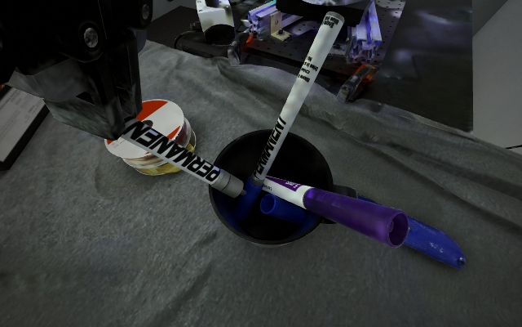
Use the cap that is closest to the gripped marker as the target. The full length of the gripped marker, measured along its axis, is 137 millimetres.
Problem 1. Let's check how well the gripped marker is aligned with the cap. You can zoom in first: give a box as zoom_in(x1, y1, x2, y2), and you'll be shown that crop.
zoom_in(180, 130, 290, 240)
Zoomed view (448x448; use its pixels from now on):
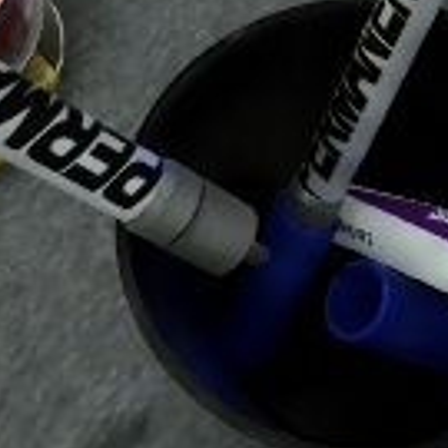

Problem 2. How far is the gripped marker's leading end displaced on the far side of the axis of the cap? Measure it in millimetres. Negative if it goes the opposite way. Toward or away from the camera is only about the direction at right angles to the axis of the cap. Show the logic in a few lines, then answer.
Leading end at [264, 259], cap at [354, 299]
Gap along the axis ≈ 26.1 mm
Pushed straight in, it lands at [360, 297]
Its miss has a component of 5.1 px closer to the camera
Scale that way ≈ 3.6 px/mm
Offset = 5.1 / 3.6 = 1.4 mm
=> -1.4

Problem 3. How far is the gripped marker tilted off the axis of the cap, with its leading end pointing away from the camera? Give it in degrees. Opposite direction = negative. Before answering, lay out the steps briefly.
If it were straight, the gripped marker would be seen about 53° from end-on
It's seen about 57° from end-on
Its rear end leans 57 - 53 = 4° farther from the camera, so its leading end points closer to the camera
=> -4

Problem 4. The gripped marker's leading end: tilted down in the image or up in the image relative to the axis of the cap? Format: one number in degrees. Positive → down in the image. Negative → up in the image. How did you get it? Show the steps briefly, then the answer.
Leading end at [264, 259]
30 mm back along its center line: [122, 178]
If it were straight, that would be at [117, 199]
The difference has a component of 22.0 px up in the image
At about 6.72 px/mm, that's 22.0 / 6.72 = 3.3 mm
Its rear end leans asin(3.3 / 30) = 6° that way, so its leading end points down in the image
=> 6

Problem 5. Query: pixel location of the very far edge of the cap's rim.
[332, 289]

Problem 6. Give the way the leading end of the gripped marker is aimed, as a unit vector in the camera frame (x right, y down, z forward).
[0.68, 0.51, 0.53]

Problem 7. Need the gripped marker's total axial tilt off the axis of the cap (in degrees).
7°

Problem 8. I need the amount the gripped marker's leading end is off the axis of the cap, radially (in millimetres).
1.6 mm
